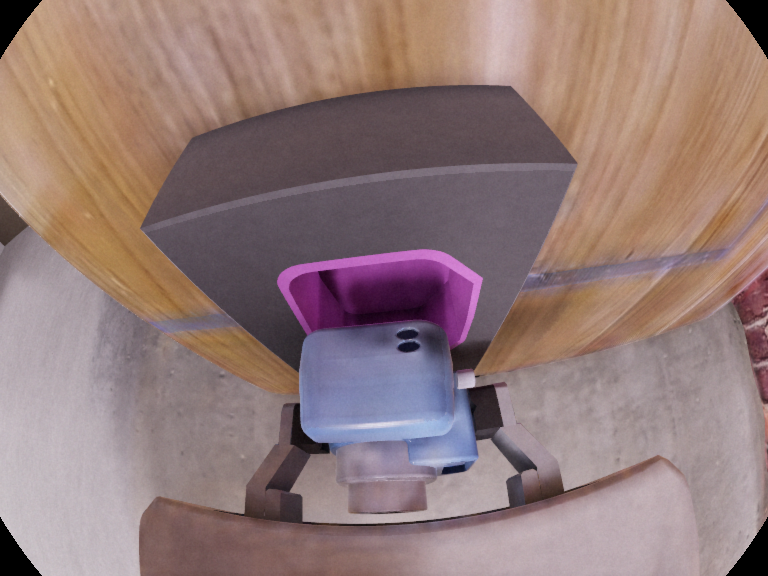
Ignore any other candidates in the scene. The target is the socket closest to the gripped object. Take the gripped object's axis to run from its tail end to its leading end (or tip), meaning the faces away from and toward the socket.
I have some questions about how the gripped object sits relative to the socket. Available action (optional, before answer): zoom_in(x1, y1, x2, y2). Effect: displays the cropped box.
zoom_in(190, 150, 600, 560)
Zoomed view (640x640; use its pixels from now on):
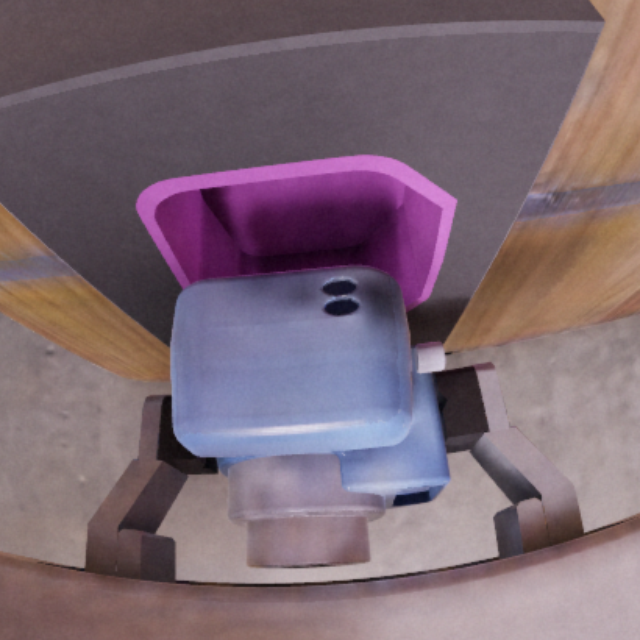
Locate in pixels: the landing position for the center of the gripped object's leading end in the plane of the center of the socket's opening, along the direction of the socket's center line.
[312, 306]
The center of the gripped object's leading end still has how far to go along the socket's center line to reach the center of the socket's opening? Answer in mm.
15.1 mm
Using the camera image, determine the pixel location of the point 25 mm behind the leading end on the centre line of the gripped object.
[322, 456]
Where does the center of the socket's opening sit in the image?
[311, 283]
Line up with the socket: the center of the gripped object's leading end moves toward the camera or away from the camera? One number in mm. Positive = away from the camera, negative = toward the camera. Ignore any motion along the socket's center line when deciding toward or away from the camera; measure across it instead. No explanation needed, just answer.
-16.0
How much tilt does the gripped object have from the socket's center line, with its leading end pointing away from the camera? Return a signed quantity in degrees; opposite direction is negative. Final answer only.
12
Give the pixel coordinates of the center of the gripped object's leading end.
[317, 361]
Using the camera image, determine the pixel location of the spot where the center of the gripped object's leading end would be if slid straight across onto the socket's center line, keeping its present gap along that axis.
[317, 345]
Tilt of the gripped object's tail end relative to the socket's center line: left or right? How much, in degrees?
Left, 1°
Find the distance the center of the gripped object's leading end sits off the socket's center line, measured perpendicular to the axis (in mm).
16.0 mm
